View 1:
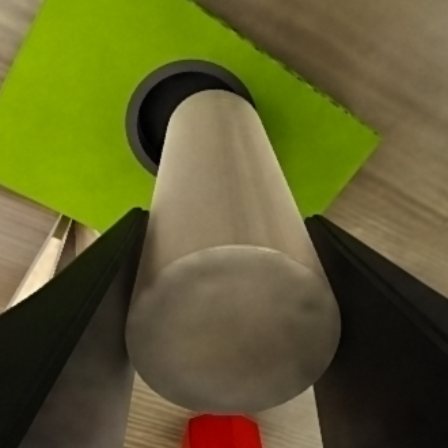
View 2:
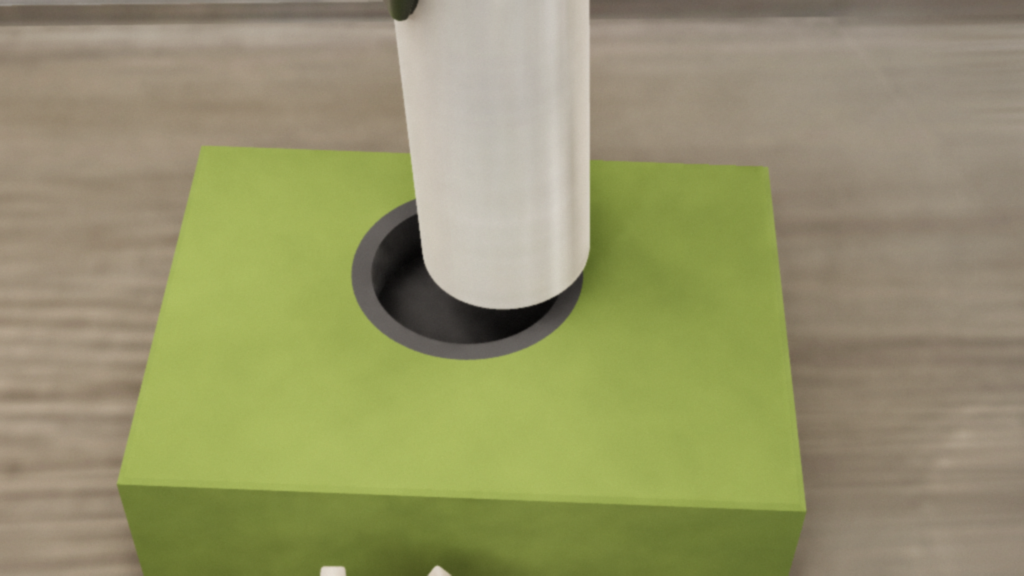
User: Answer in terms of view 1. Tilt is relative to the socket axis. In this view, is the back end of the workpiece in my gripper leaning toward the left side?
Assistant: Yes
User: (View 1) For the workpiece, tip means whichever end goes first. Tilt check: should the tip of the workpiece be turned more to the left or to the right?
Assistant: left
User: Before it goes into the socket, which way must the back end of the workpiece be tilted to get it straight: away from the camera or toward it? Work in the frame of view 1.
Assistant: The back end must be tilted 2° away from the camera.
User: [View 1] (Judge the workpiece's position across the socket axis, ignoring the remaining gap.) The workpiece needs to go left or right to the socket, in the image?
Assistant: Left
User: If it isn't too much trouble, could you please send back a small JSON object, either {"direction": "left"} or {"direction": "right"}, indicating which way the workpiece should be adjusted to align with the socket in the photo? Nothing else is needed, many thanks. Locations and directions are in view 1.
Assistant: {"direction": "left"}
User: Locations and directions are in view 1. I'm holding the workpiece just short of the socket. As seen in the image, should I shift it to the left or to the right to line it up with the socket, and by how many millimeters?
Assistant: To the left, 6.1 mm
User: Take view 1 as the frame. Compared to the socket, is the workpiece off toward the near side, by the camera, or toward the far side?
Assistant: Toward the far side, 3.2 mm.
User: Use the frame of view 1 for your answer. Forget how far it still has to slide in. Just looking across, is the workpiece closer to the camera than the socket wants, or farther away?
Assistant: farther away
